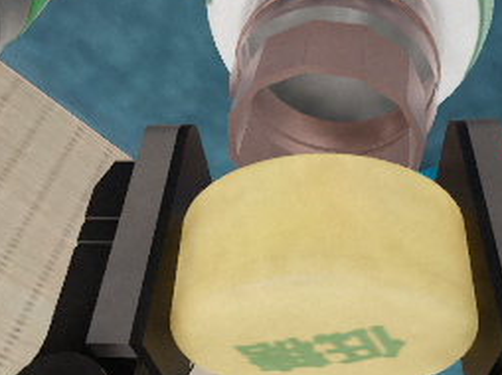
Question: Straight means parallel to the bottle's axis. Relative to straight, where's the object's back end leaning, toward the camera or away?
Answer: It's leaning away from the camera.
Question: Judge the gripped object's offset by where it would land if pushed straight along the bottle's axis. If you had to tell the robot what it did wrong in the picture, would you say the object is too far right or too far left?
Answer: I'd say it's too far right.
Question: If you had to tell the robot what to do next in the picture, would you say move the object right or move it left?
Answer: I'd say move it left.
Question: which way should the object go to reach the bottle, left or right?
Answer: left
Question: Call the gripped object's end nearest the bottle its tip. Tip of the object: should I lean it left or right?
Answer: Right.
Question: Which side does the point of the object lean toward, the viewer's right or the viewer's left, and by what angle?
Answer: The viewer's left, 7°
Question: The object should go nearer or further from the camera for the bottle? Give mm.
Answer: Further, 2 mm.
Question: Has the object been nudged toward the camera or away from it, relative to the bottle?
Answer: Toward it
